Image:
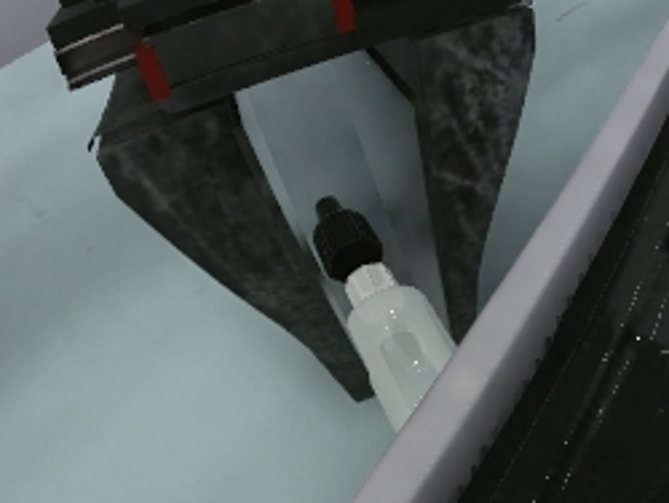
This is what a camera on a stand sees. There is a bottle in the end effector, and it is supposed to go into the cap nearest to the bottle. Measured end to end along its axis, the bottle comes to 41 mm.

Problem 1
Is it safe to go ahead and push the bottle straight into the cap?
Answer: Yes. It's lined up and straight, so slide it straight in.
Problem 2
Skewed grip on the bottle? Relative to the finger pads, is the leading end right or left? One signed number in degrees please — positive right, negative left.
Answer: 0
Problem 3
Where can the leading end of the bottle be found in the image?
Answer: (368, 280)
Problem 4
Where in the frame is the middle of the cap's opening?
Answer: (355, 261)
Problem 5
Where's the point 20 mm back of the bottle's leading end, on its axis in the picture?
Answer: (401, 342)
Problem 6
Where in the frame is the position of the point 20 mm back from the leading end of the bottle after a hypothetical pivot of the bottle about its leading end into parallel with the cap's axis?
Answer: (402, 341)
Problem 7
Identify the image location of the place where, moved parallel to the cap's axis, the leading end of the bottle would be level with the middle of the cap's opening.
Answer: (357, 261)
